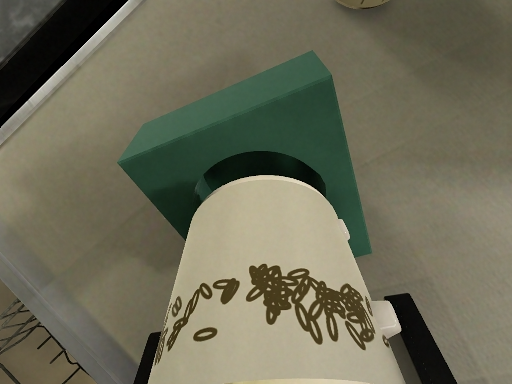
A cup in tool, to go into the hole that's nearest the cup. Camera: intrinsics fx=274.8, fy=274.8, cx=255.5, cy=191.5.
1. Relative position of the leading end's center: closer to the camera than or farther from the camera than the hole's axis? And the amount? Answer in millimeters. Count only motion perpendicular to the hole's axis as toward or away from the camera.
5.2 mm closer
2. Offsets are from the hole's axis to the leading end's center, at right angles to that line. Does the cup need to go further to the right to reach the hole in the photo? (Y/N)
N
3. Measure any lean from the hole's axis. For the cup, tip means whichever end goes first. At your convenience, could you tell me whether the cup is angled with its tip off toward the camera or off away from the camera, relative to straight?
Toward
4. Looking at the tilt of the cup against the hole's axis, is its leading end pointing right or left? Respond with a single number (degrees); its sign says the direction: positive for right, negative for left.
0
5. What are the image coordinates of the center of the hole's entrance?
(260,208)
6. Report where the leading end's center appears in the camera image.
(263,225)
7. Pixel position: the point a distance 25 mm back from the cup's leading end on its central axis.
(266,276)
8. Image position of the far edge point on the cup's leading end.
(265,264)
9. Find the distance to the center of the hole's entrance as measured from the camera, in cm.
13.7 cm
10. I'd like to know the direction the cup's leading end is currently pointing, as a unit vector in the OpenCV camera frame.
[-0.03, -0.66, 0.75]
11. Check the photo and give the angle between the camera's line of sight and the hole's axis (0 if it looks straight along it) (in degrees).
42
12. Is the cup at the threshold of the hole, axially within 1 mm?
no
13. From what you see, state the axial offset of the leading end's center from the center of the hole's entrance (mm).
17.2
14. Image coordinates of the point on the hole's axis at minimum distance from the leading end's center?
(261,234)
